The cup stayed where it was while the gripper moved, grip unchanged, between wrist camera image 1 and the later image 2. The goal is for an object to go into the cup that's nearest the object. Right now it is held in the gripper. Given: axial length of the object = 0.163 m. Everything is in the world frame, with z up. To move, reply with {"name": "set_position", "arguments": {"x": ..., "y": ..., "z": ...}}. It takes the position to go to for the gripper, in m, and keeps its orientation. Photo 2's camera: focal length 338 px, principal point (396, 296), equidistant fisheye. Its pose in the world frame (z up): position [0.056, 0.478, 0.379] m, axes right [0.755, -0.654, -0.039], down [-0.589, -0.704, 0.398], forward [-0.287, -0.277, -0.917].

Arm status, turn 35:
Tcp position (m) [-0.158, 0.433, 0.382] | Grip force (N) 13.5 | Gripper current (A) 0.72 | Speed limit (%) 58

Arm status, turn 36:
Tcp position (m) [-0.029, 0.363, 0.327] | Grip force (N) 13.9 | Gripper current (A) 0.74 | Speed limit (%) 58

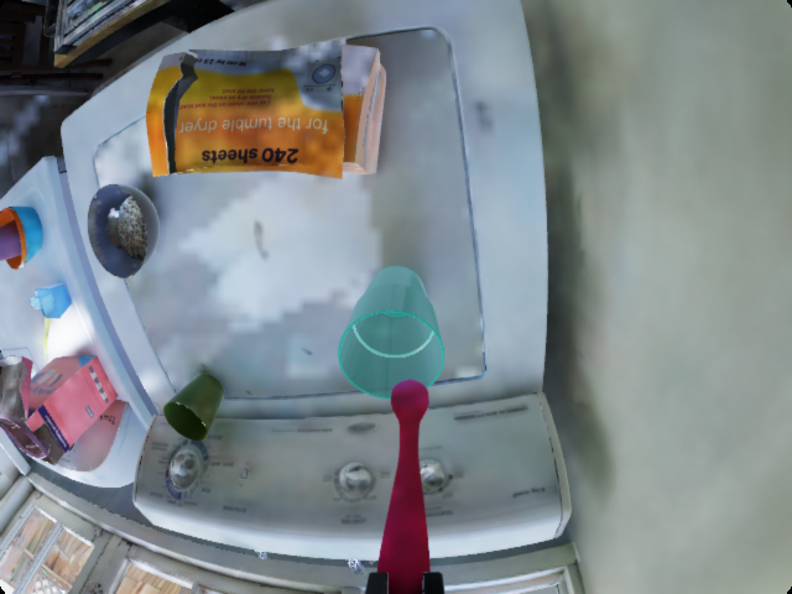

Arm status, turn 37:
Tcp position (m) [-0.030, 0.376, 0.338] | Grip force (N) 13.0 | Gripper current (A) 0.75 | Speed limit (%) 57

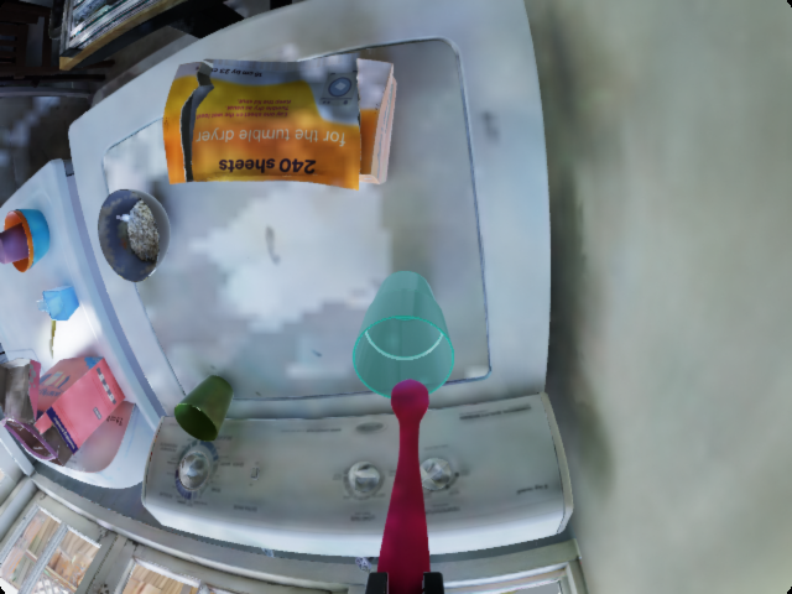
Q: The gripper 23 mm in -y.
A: {"name": "set_position", "arguments": {"x": -0.030, "y": 0.353, "z": 0.338}}
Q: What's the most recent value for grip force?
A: 13.0 N
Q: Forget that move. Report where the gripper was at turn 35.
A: [-0.158, 0.433, 0.382]
